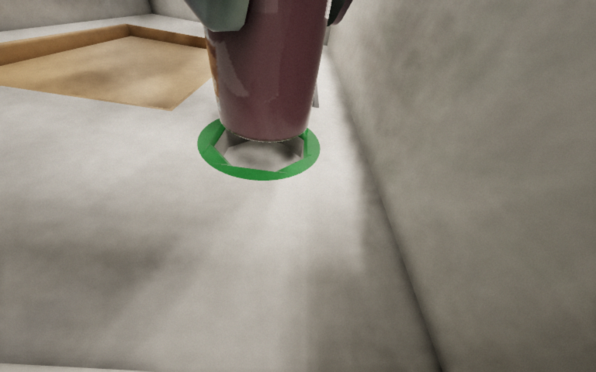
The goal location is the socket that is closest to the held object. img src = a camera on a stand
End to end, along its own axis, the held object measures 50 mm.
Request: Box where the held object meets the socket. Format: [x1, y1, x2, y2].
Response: [130, 0, 400, 270]
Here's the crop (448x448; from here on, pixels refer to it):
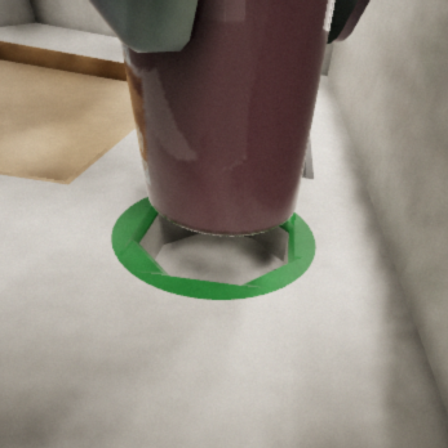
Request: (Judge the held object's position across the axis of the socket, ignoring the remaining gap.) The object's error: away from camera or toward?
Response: Away from the camera.
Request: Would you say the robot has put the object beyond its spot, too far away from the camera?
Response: Yes
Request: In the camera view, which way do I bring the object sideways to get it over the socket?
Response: To the left
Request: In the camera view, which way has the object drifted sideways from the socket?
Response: To the right
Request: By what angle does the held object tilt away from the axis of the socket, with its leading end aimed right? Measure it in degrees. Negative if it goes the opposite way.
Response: 0
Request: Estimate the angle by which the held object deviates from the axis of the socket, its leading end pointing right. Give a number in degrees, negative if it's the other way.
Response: 0
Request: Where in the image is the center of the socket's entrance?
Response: (220, 231)
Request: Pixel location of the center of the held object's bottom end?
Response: (225, 199)
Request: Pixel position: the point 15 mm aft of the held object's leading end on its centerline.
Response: (226, 120)
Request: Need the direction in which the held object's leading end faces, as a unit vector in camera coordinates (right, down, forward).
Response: [-0.13, 0.69, 0.71]
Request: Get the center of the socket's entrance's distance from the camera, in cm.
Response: 7.3 cm
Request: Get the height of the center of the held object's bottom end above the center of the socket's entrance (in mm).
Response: 6.9
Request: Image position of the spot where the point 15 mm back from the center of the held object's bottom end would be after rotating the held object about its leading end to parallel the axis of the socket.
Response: (226, 121)
